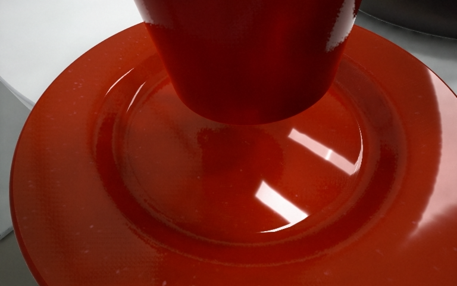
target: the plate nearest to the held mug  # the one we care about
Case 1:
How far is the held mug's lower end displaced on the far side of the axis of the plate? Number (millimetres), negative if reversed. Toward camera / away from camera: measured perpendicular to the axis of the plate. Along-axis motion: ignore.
-10.7

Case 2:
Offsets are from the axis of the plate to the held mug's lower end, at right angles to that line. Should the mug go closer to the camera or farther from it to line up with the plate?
Farther

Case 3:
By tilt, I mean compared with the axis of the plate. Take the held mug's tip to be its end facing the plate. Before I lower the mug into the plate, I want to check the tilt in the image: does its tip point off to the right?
Yes

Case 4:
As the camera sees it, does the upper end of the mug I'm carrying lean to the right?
No

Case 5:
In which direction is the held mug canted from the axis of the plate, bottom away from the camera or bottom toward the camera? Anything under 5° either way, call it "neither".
neither

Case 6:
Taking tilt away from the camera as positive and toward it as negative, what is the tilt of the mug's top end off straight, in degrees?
-2°

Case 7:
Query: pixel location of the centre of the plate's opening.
(243, 92)

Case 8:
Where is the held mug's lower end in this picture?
(251, 68)

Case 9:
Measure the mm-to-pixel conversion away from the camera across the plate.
1.1

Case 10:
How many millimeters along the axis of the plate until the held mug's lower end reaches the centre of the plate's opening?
24.9 mm

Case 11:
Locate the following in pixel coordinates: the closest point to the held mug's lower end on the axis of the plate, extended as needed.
(245, 56)

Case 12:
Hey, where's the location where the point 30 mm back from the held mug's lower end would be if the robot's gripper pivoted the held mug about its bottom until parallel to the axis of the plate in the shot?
(255, 4)

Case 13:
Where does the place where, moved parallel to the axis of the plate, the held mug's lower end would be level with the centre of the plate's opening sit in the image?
(248, 104)

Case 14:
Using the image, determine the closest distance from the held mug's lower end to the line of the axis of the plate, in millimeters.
11.2 mm
